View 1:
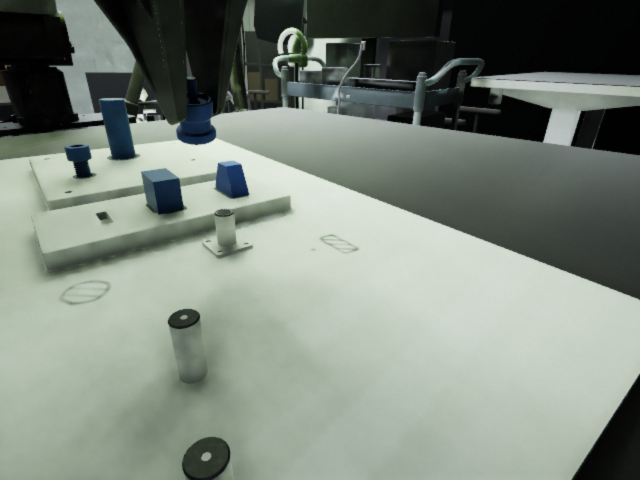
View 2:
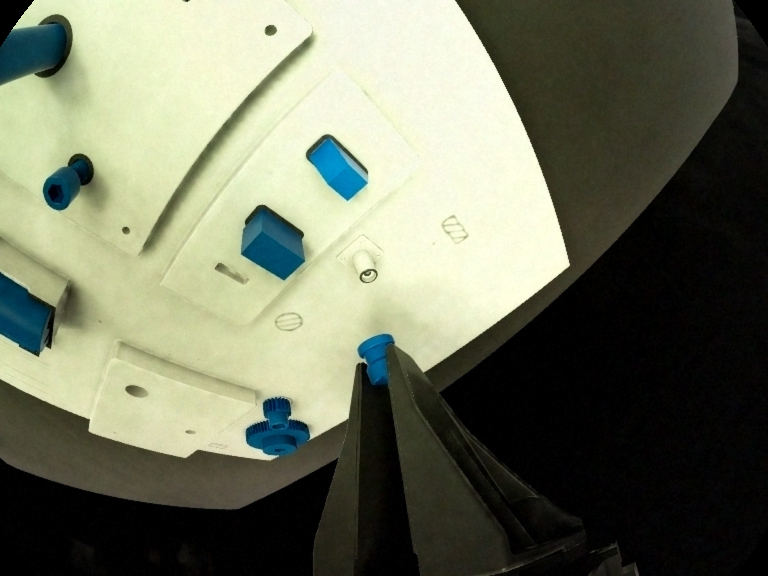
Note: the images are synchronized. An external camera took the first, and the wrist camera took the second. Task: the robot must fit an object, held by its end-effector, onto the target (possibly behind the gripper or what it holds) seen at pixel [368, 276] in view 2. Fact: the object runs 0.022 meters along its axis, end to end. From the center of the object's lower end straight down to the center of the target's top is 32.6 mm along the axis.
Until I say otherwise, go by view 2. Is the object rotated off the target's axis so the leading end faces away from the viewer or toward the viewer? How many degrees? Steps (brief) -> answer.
Leading end at (374, 342)
10 mm back along its center line: (384, 366)
If it were straight, that would be at (382, 364)
The difference has a component of 3.4 px away from the viewer
At about 1.32 px/mm, that's 3.4 / 1.32 = 2.6 mm
Its tail end leans asin(2.6 / 10) = 15° that way, so its leading end points toward the viewer
Answer: toward, 15°
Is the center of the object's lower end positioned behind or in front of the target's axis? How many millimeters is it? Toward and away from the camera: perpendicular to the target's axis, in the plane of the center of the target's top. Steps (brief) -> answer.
View 2: leading end at (374, 342), target at (368, 276)
View 1: leading end at (196, 136), target at (224, 211)
Let g be the gap along the axis, d the offset away from view 2's camera, and s the offset to the right in view 2
s ≈ -7.3 mm
In view 2 it looks 24.1 mm out along the axis: 0.71 g + 0.71 d + 0.03 s = 24.1
In view 1 it looks 29.9 mm out along the axis: 0.93 g - 0.36 d - 0.02 s = 29.9
Solving: g = 32.6 mm, d = 1.6 mm
Answer: behind, 1.6 mm
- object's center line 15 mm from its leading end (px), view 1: (193, 98)
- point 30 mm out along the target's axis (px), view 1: (216, 142)
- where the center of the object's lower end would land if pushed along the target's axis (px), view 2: (354, 284)
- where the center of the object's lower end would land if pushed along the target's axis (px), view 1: (206, 214)
